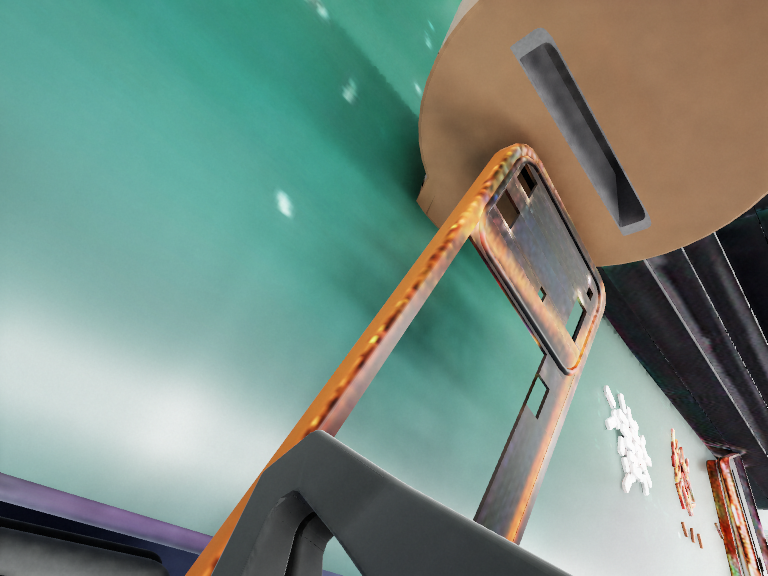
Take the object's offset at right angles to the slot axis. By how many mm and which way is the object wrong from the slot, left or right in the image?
9.2 mm left
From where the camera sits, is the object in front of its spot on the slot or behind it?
behind
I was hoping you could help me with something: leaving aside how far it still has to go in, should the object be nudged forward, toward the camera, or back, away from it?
forward
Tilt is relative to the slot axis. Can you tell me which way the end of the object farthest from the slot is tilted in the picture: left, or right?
Left
